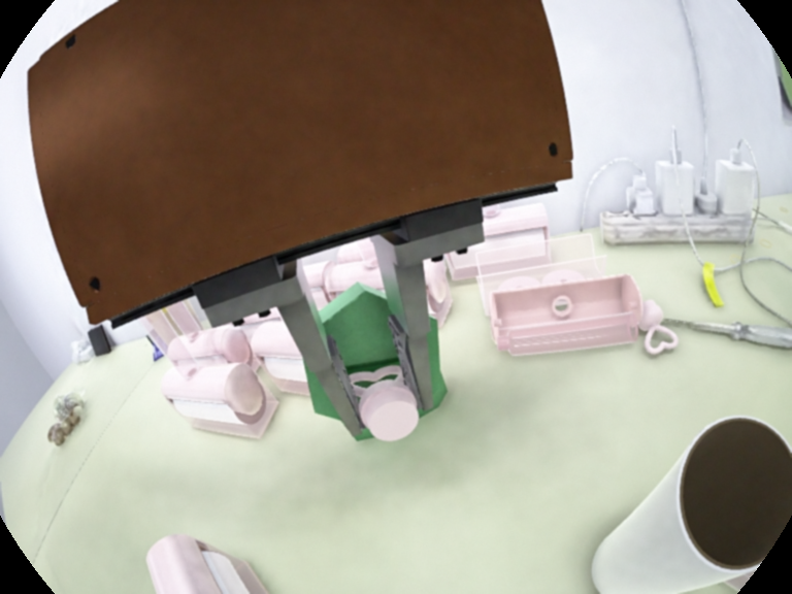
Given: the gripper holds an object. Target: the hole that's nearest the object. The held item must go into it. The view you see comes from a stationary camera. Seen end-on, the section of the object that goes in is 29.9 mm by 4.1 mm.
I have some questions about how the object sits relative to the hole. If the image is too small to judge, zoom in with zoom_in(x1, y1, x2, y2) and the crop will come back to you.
zoom_in(300, 310, 450, 460)
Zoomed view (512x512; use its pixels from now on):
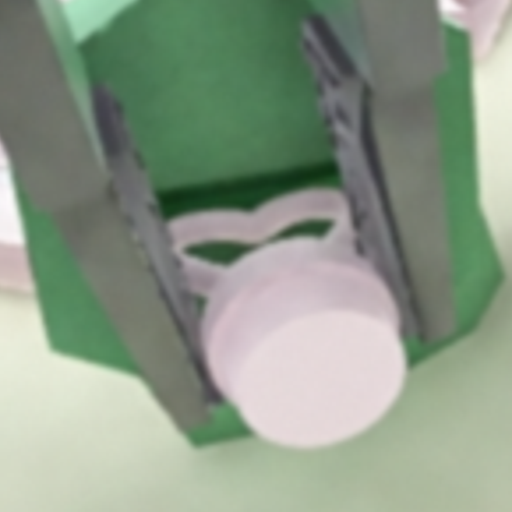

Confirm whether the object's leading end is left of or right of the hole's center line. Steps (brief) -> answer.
Leading end at (246, 209), hole at (257, 200)
Gap along the axis ≈ 0.6 mm
Pushed straight in, it lands at (246, 208)
Its miss has a component of 13.1 px left
Scale that way ≈ 7.23 px/mm
Offset = 13.1 / 7.23 = 1.8 mm
Answer: left

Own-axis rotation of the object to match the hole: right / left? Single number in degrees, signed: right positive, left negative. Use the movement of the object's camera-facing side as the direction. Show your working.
Across its leading end, its midline runs from (161, 227) to (330, 191)
Matched to the hole, that would run from (160, 225) to (331, 193)
So it's rolled about 1° left
Answer: 1

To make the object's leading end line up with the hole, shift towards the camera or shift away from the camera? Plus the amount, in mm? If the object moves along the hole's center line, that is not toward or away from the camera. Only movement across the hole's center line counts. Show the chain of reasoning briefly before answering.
Leading end at (246, 209), hole at (257, 200)
Gap along the axis ≈ 0.6 mm
Pushed straight in, it lands at (246, 208)
Its miss has a component of 2.8 px away from the camera
Scale that way ≈ 6.51 px/mm
Offset = 2.8 / 6.51 = 0.4 mm
Answer: 0.4 mm towards

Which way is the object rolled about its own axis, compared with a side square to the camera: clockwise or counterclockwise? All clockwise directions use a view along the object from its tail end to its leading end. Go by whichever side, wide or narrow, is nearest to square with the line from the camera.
clockwise

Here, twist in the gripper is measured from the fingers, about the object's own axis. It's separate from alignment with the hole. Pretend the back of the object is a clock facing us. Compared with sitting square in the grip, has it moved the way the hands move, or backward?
It has moved the way the hands move, 9°.

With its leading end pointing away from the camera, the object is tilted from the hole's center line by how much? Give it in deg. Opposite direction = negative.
-5

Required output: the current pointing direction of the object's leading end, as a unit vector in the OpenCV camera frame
[-0.27, -0.26, 0.93]
